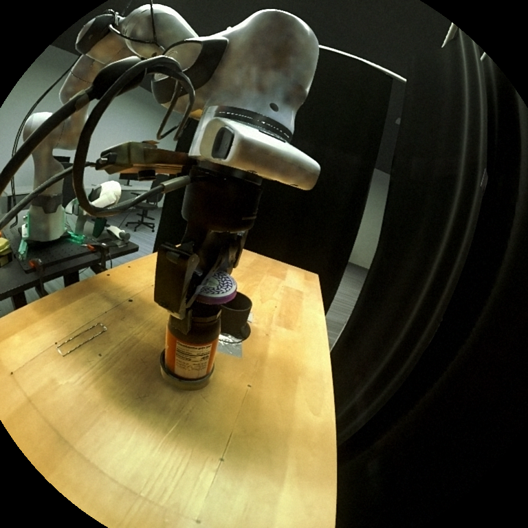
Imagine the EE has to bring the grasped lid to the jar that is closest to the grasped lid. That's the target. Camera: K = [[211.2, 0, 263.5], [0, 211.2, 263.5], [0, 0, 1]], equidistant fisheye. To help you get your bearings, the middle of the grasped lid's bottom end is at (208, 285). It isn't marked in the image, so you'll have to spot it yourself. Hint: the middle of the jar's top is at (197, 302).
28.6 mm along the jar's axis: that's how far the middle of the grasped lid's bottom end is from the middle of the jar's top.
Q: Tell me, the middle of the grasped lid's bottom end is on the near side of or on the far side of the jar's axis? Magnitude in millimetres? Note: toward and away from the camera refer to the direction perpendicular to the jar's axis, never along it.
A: Unclear from this view: probably between 8 mm to the near side and 2 mm to the far side. I'd look again from closer, or from another side.

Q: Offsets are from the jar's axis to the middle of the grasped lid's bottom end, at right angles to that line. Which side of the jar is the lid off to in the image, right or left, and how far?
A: Right, 8 mm

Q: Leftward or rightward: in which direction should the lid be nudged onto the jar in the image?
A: Leftward

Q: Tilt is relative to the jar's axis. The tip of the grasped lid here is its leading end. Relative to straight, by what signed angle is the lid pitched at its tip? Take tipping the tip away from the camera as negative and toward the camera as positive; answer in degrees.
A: -5.8°

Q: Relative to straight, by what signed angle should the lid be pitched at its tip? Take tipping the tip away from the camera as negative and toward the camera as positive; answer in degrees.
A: +5.8°

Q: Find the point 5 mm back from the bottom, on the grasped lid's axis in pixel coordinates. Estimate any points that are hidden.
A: (208, 282)

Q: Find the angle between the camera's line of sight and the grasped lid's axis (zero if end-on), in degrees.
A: 57.2°

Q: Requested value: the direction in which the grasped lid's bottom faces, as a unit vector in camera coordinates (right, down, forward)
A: [-0.30, 0.87, 0.39]

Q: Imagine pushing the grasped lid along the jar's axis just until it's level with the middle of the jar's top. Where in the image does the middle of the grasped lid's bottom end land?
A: (204, 306)
